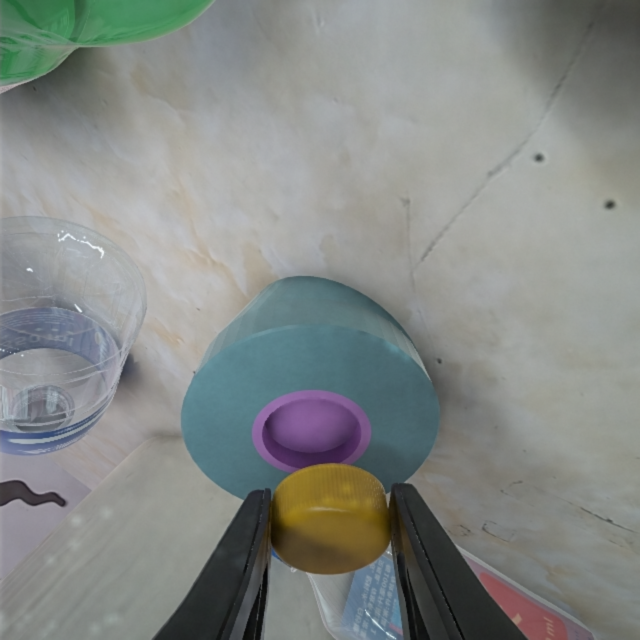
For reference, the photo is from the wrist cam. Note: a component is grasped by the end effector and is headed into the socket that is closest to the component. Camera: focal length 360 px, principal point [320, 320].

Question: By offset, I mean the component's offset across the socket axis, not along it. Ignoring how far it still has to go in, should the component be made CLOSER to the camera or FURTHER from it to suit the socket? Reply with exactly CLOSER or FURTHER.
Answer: CLOSER
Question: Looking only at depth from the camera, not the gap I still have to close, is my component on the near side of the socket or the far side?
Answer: It's on the far side.
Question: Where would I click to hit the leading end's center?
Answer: [329, 501]
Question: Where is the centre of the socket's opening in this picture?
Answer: [311, 436]
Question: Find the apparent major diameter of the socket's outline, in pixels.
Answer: 99 px
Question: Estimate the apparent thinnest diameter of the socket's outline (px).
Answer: 71 px
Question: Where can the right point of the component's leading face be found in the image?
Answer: [385, 499]
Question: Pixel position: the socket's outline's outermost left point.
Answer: [262, 437]
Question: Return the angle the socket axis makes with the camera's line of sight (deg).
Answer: 47°
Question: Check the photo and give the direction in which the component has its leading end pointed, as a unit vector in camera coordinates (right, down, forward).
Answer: [-0.03, -0.48, 0.87]
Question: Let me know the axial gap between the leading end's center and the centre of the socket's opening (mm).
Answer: 21 mm
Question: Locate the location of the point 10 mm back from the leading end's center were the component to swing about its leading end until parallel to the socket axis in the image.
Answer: [331, 540]
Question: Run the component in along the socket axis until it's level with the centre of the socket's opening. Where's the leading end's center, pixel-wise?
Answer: [325, 439]
